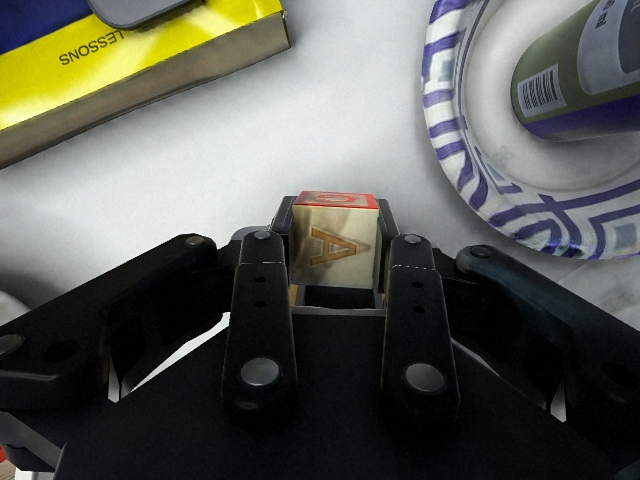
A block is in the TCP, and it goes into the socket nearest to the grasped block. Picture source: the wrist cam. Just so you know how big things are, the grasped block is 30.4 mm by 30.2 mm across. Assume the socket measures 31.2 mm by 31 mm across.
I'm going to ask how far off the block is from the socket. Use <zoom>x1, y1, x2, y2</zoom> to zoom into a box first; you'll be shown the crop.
<zoom>210, 170, 430, 390</zoom>
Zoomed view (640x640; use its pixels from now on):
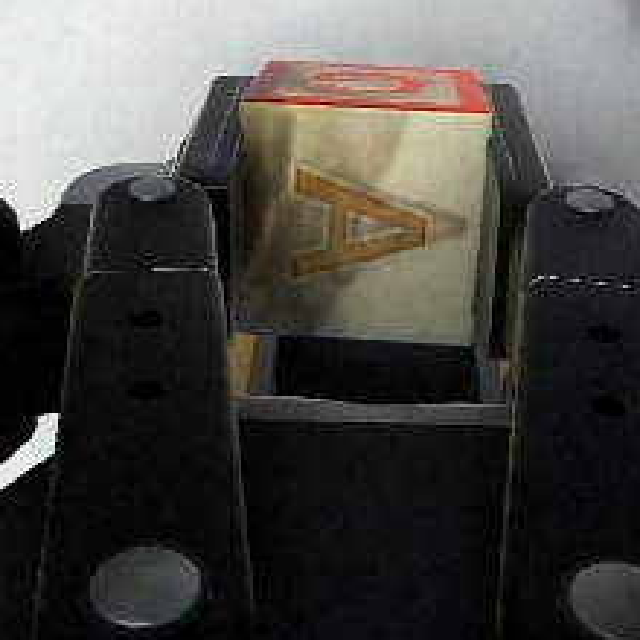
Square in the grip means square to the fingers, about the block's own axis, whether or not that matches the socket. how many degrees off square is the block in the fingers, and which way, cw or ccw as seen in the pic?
2° cw
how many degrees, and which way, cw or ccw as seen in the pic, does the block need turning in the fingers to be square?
2° ccw
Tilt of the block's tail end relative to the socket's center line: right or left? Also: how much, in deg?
left, 1°
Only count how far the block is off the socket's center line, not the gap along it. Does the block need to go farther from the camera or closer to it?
Closer to the camera, by 2.1 mm.
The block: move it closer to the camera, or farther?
Closer
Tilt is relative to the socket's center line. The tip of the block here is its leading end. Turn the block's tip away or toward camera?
away
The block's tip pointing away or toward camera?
toward
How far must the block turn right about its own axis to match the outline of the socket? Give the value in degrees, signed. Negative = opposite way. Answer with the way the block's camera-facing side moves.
1
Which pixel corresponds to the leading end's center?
[356, 298]
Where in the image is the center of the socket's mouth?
[375, 401]
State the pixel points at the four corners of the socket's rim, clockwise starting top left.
[277, 328], [475, 341], [491, 488], [258, 472]
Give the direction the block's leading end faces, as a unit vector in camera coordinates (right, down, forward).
[-0.04, 0.96, 0.29]
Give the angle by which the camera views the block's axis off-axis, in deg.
69°
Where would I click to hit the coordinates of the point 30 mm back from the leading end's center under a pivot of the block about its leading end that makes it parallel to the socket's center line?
[370, 106]
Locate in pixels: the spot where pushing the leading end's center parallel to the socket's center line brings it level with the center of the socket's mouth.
[349, 389]
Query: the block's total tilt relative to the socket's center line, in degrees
15°
